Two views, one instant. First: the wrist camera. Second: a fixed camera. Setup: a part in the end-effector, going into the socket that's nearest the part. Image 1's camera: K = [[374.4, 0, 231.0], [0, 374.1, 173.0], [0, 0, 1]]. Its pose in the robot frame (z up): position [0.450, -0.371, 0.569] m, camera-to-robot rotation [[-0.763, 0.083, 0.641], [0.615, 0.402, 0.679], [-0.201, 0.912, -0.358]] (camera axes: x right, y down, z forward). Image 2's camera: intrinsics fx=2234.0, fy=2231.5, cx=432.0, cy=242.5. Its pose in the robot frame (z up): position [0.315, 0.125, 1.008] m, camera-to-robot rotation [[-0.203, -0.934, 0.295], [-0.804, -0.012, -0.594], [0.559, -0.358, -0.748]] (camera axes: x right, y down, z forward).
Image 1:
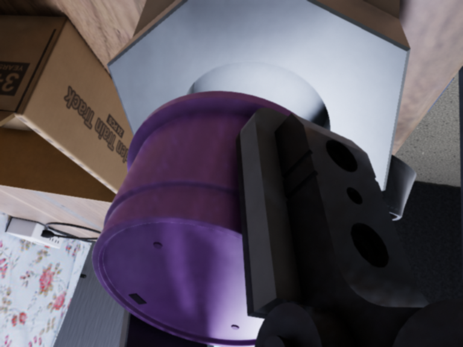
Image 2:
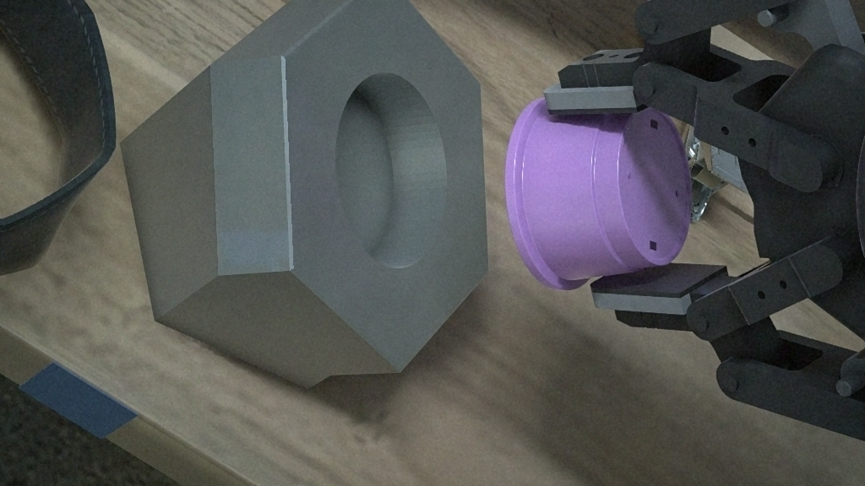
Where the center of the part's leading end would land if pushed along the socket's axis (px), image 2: (417, 205)
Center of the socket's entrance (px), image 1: (252, 131)
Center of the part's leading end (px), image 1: (231, 184)
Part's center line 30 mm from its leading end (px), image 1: (204, 277)
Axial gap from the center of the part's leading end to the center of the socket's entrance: 48.9 mm
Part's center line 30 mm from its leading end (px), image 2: (643, 185)
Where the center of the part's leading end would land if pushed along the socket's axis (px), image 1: (255, 95)
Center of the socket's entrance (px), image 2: (393, 170)
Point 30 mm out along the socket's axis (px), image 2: (476, 162)

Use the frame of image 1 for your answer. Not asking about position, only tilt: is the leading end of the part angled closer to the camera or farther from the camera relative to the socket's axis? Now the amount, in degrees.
Farther, 0.3 deg

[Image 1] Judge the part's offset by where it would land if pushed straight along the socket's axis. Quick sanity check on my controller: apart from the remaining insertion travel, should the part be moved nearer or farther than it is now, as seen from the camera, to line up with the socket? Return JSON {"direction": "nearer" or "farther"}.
{"direction": "farther"}

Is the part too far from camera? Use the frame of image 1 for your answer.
No
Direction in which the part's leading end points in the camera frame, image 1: [0.20, -0.65, 0.73]
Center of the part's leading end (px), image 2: (553, 194)
